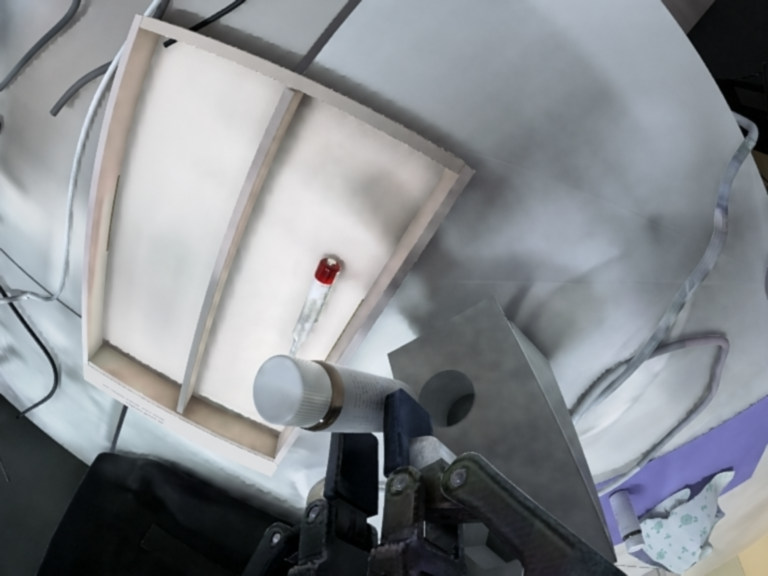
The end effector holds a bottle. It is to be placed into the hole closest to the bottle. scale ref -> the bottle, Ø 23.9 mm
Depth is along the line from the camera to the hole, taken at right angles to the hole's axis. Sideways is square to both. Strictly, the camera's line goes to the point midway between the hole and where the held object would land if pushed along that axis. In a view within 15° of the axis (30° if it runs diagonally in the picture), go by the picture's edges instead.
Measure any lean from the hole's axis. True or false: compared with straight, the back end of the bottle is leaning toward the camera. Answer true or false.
true
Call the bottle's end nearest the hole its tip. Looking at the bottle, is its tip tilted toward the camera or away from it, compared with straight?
away
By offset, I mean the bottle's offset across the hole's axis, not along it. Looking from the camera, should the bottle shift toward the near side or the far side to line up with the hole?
Near side
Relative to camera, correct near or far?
Near
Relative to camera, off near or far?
Far
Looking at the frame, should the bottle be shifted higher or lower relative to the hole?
Higher
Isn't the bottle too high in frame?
No
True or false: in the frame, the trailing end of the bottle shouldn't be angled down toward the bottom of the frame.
True
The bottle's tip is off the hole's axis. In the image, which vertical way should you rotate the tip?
Down
